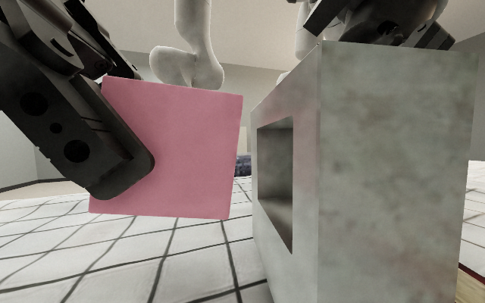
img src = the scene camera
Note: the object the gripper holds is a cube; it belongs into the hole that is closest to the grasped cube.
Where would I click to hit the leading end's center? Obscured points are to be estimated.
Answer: (233, 154)

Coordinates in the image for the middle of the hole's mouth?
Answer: (269, 172)

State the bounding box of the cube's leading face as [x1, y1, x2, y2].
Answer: [227, 94, 244, 221]

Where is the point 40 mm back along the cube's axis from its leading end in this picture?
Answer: (158, 146)

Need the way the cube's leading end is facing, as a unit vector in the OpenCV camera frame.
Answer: [0.99, 0.12, 0.12]

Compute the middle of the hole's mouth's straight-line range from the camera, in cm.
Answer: 8.0 cm

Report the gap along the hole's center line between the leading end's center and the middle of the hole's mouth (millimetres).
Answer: 18.8 mm

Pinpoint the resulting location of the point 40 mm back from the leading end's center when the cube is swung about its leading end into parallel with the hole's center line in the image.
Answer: (157, 157)

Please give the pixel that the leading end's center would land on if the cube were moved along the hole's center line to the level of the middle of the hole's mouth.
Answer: (265, 153)

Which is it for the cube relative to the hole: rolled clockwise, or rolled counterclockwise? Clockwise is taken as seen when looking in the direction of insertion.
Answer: Counterclockwise

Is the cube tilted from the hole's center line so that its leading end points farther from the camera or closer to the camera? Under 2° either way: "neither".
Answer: neither

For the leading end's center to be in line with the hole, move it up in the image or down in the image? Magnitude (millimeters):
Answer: Down, 10.7 mm

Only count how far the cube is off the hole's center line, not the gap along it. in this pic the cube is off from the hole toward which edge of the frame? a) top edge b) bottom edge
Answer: a

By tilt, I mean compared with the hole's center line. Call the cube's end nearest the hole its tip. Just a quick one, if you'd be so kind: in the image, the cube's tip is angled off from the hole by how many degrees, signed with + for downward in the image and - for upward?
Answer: +9°
